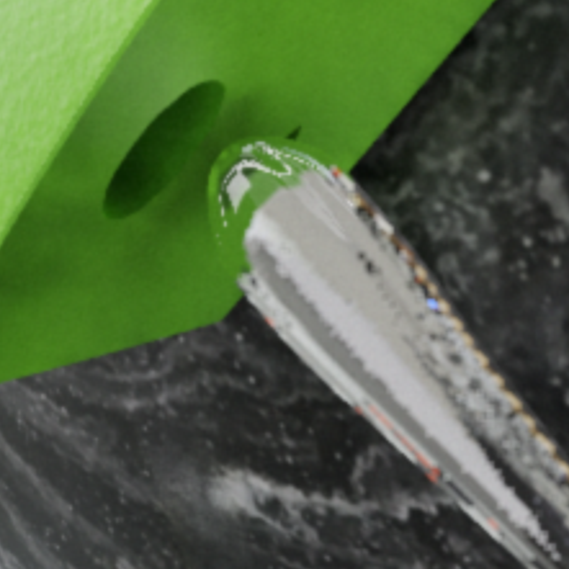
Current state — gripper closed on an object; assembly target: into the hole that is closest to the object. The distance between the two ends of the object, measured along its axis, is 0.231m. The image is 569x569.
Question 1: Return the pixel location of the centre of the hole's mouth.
(162, 153)

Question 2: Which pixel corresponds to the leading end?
(224, 153)

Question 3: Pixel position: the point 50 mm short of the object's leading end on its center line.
(483, 438)

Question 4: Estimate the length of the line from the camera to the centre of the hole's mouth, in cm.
10.3 cm

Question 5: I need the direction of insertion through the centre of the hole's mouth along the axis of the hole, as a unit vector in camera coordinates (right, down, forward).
[-0.66, -0.68, 0.32]

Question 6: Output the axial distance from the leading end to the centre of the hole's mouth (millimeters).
2.8 mm

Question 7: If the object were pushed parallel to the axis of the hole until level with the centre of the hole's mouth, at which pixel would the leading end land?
(212, 140)

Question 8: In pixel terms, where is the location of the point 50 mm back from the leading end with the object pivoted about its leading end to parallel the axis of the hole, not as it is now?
(484, 436)

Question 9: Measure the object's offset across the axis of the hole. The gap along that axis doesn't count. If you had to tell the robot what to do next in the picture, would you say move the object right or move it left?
I'd say move it left.

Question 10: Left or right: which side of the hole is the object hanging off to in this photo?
right

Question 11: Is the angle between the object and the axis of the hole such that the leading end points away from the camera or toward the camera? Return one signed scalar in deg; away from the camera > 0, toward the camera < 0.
+1.3

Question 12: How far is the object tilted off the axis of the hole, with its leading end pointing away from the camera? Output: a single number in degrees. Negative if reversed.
+1.3

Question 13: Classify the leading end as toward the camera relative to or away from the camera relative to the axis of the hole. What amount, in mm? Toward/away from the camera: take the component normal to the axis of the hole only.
away, 6.8 mm

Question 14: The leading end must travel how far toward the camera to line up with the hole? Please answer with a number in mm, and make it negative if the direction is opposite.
+6.8

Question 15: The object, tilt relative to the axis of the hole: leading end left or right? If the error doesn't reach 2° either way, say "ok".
ok
